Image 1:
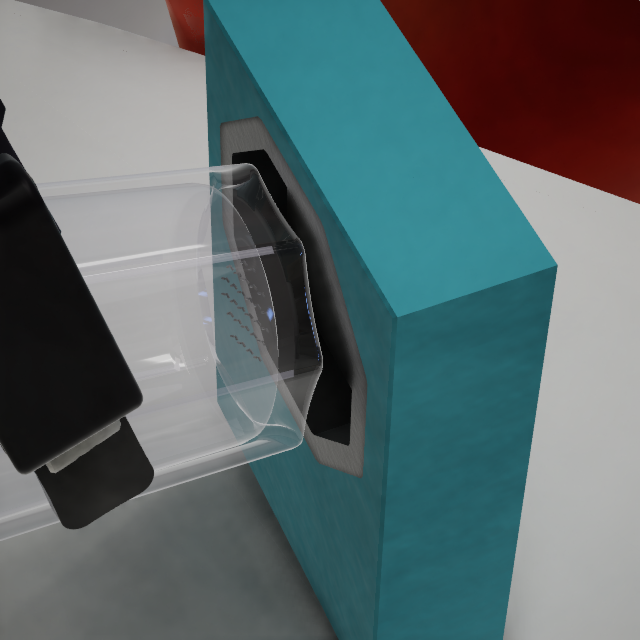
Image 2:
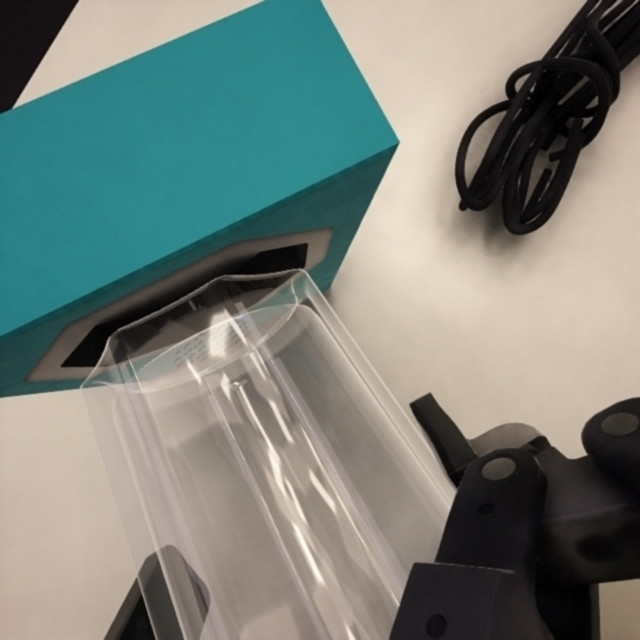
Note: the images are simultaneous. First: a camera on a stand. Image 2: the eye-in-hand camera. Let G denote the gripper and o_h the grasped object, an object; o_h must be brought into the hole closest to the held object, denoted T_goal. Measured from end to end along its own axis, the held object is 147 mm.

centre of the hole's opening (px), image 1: (289, 297)
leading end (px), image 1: (255, 305)
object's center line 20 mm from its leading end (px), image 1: (176, 321)
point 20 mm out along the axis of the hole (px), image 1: (209, 322)
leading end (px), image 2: (208, 336)
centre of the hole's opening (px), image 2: (199, 310)
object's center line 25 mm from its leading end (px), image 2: (246, 412)
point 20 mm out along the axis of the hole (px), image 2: (231, 371)
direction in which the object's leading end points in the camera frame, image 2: [-0.49, -0.84, 0.25]
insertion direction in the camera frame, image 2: [-0.47, -0.88, 0.06]
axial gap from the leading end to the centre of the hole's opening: 7.9 mm
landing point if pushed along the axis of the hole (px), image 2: (196, 312)
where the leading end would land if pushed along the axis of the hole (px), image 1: (287, 295)
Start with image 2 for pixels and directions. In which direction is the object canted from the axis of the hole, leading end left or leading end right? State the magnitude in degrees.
0°
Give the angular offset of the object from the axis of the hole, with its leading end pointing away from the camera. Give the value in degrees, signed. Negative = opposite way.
11
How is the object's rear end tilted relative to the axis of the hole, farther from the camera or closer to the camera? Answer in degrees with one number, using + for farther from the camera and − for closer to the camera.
-11
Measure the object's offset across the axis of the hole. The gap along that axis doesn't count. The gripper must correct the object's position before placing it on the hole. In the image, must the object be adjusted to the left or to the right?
To the right
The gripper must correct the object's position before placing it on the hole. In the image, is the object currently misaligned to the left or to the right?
To the left
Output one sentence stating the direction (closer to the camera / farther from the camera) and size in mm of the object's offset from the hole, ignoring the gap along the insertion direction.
The object is 1.1 mm farther from the camera.
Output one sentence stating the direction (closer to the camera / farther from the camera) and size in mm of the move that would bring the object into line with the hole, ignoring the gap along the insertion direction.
Move it 1.1 mm closer to the camera.
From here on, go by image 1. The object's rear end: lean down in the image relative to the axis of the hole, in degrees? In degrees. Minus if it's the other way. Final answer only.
-6
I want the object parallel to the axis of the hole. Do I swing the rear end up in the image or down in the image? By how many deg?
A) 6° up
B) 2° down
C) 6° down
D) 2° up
C
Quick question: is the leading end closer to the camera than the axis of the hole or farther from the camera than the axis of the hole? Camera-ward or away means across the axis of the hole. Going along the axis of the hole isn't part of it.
farther
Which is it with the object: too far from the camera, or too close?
Too far from the camera, 1.6 mm.
